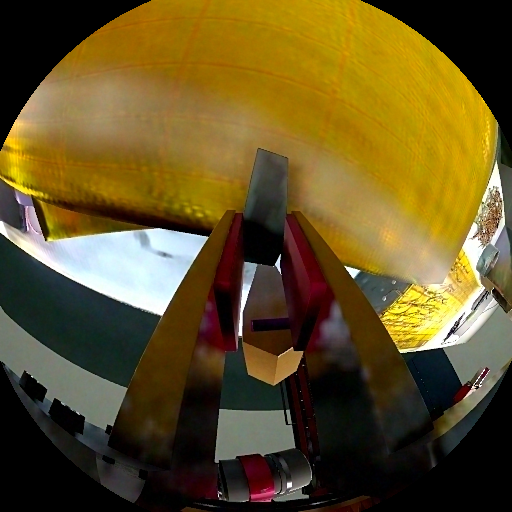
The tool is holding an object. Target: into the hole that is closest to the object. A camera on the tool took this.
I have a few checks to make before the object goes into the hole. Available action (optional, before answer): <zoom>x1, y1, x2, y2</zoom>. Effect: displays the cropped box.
<zoom>150, 90, 440, 380</zoom>
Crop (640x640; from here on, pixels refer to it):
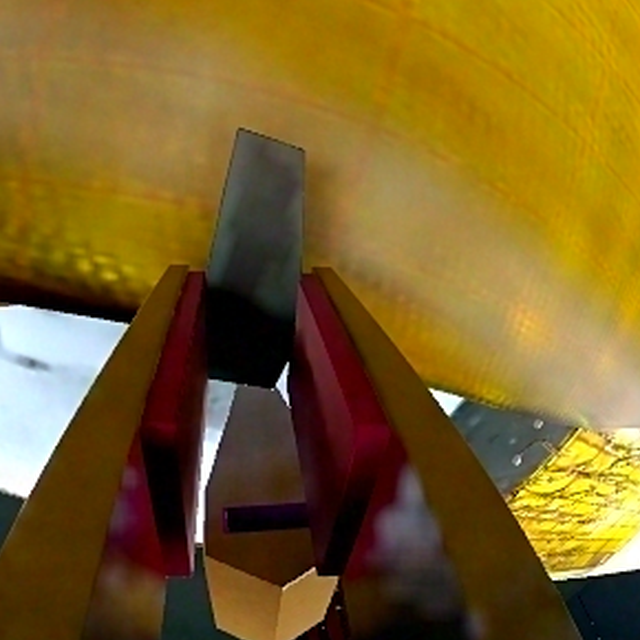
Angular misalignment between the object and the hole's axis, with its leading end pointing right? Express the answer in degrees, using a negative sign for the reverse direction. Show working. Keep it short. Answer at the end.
Leading end at (248, 385)
30 mm back along its center line: (259, 217)
If it were straight, that would be at (245, 220)
The difference has a component of 14.2 px right
At about 6.71 px/mm, that's 14.2 / 6.71 = 2.1 mm
Its rear end leans asin(2.1 / 30) = 4° that way, so its leading end points left
Final answer: -4
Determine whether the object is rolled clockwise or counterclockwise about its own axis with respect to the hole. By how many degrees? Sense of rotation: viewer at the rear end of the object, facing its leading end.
Clockwise, 1°
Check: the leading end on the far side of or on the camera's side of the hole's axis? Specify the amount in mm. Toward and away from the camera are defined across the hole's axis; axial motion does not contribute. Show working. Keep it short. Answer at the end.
Leading end at (248, 385), hole at (273, 517)
Gap along the axis ≈ 28.7 mm
Pushed straight in, it lands at (249, 487)
Its miss has a component of 29.4 px away from the camera
Scale that way ≈ 3.58 px/mm
Offset = 29.4 / 3.58 = 8.2 mm
Final answer: Far side, 8.2 mm
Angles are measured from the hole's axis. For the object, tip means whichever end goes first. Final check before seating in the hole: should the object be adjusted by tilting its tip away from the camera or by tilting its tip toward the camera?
It should be adjusted by tilting its tip 5° away from the camera.
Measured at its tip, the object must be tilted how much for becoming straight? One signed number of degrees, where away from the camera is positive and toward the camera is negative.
+5°
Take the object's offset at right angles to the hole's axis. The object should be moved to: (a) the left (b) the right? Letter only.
b
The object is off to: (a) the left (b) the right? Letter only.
a
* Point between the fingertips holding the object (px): (249, 332)
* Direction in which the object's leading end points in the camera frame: [-0.04, 0.87, 0.50]
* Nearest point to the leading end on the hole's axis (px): (279, 415)
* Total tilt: 6°
